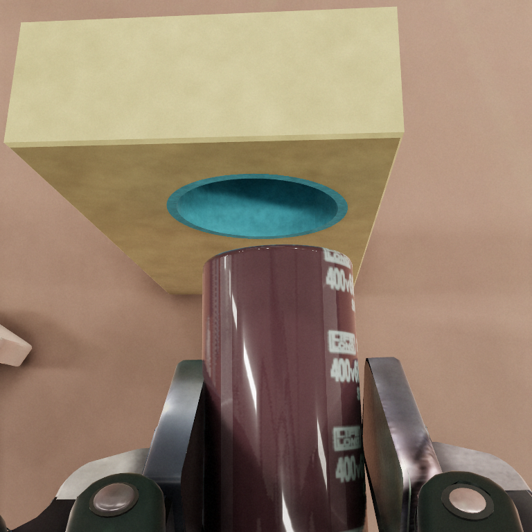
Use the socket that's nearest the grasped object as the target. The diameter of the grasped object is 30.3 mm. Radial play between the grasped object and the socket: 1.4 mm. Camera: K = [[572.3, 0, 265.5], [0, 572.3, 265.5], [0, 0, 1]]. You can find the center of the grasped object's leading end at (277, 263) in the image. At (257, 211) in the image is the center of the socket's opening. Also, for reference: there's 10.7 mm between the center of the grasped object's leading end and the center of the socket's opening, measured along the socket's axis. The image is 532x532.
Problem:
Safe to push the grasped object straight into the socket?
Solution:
No. Shift the grasped object 4.2 mm left and 1.6 mm to the near side. Then slide it straight in.
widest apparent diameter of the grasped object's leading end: 149 px
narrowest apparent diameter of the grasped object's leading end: 37 px
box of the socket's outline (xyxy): [176, 178, 337, 236]
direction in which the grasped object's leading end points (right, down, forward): [-0.02, -0.97, 0.24]
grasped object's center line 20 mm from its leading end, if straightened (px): (276, 362)
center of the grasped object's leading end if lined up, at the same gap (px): (256, 261)
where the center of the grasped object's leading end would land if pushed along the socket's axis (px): (277, 214)
